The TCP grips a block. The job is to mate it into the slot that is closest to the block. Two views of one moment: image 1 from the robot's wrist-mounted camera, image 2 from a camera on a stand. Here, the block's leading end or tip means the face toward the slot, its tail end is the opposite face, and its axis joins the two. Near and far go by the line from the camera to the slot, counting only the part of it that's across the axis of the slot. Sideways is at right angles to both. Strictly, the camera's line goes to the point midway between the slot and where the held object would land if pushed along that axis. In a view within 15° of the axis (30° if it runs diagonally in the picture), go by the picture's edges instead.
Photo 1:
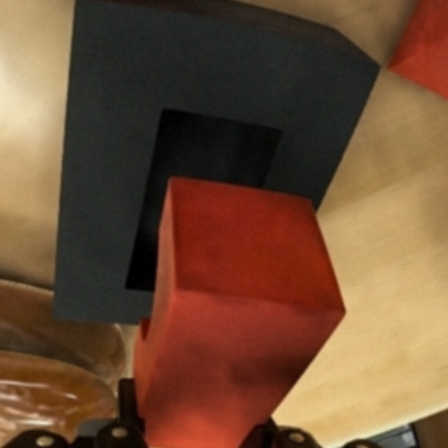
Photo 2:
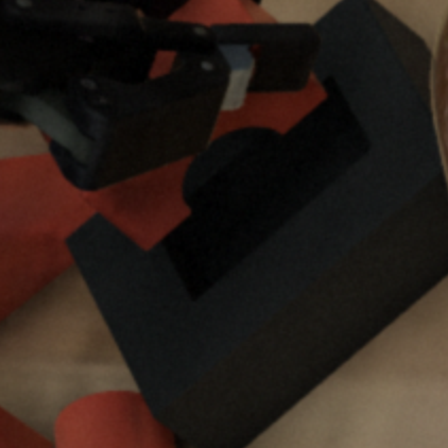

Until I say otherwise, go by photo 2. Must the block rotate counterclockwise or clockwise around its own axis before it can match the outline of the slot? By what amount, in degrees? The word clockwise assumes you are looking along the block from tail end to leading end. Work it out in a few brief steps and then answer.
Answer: Across its leading end, its midline runs from x=124, y=215 to x=305, y=60
Matched to the slot, that would run from x=122, y=212 to x=307, y=63
So it's rolled about 3° counterclockwise
So: Clockwise, 3 deg

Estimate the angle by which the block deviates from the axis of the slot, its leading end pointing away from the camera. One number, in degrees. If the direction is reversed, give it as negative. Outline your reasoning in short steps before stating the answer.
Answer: If it were straight, the block would be seen about 48° from end-on
It's seen about 44° from end-on
Its tail end leans 48 - 44 = 4° closer to the camera, so its leading end points farther from the camera
So: 4

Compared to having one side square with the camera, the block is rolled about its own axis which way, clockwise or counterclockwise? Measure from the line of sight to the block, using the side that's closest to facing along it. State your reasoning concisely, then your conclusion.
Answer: Across its leading end, its midline runs from x=124, y=215 to x=305, y=60
Square to the camera, that would run from x=136, y=230 to x=293, y=46
So it's rolled about 12° clockwise
So: Clockwise

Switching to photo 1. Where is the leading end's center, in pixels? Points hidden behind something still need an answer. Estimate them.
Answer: x=209, y=284

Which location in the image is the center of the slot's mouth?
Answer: x=195, y=217

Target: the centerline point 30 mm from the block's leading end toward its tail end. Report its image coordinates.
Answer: x=216, y=369

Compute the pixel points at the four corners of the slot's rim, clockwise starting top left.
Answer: x=162, y=107, x=283, y=130, x=217, y=298, x=124, y=289

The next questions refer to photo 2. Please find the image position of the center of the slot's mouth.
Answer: x=262, y=188

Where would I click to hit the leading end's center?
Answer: x=214, y=138

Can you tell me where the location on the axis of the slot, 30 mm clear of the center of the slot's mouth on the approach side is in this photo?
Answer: x=205, y=144

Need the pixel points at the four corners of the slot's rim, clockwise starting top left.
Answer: x=153, y=227, x=331, y=73, x=373, y=147, x=192, y=302

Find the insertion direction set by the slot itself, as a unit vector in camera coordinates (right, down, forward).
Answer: [0.57, 0.43, 0.70]

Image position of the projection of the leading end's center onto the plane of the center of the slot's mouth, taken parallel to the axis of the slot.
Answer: x=268, y=179

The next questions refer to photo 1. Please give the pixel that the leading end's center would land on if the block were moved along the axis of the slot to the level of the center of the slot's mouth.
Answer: x=197, y=224
